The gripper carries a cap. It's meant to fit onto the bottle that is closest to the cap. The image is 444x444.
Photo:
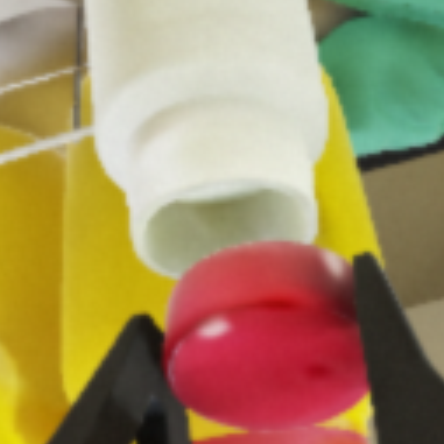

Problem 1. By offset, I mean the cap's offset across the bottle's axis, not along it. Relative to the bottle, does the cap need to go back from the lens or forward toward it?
Forward toward the lens, 15 mm.

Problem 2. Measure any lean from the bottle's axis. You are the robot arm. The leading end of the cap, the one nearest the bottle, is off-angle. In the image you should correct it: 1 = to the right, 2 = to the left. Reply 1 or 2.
2

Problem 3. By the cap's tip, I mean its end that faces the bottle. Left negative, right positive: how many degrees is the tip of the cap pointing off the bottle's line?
6°

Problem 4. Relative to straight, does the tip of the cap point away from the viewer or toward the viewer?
away

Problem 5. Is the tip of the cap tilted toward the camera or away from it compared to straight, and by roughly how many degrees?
Away from the camera, 16°

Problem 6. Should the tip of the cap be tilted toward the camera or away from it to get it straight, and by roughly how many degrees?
Toward the camera, 16°

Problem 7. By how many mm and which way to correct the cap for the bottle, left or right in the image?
6 mm left

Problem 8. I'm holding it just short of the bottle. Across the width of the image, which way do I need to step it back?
To the left.
